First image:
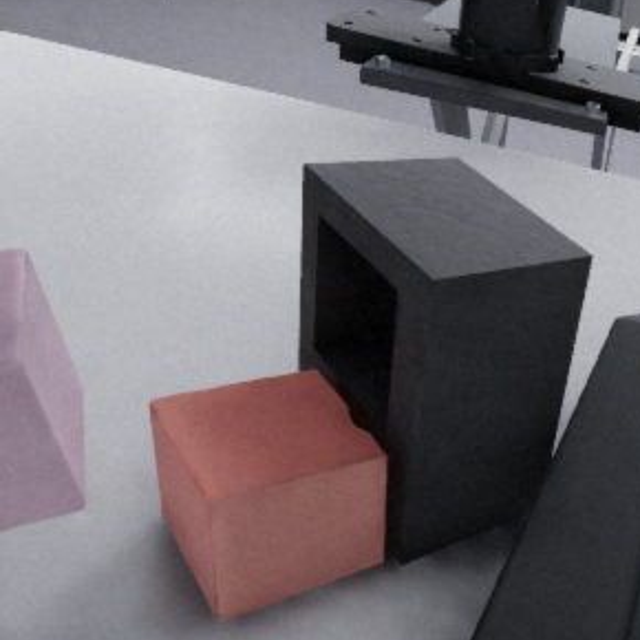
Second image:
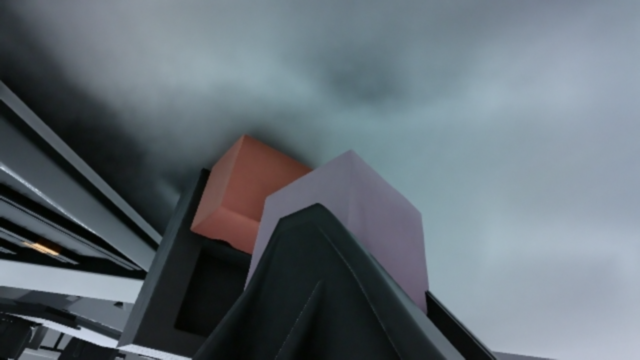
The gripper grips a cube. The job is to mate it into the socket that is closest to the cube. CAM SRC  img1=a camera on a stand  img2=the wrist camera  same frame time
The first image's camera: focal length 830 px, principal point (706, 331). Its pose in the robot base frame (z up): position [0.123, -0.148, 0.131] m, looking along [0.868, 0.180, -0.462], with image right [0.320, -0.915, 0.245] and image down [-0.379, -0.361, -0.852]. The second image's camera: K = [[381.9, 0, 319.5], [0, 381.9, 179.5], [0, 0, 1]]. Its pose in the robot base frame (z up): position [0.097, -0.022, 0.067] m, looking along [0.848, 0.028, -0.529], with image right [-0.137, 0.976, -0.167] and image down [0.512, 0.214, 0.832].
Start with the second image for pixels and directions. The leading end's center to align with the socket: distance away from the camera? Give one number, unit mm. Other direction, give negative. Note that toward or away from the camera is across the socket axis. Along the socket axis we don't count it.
0
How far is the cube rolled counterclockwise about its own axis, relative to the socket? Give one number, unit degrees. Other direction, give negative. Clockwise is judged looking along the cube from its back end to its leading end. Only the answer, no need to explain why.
-3
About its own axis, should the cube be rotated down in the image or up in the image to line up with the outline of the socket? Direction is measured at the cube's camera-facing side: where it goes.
down
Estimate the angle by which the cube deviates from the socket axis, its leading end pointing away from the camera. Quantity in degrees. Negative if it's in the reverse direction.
-16
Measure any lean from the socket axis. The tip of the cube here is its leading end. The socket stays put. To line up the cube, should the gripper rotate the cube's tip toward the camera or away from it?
Rotate the tip 16° away from the camera.
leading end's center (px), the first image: (57, 376)
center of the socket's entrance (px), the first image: (351, 322)
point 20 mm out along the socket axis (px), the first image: (254, 339)
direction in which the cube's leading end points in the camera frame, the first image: [0.85, -0.21, 0.48]
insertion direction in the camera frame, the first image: [0.69, -0.18, 0.70]
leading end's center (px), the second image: (297, 269)
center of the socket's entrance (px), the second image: (233, 294)
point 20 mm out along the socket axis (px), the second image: (253, 286)
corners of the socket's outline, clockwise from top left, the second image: (205, 238), (282, 267), (262, 352), (172, 328)
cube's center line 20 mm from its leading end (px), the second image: (348, 249)
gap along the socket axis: 53 mm
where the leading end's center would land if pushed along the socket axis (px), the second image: (232, 294)
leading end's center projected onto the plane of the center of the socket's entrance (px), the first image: (352, 323)
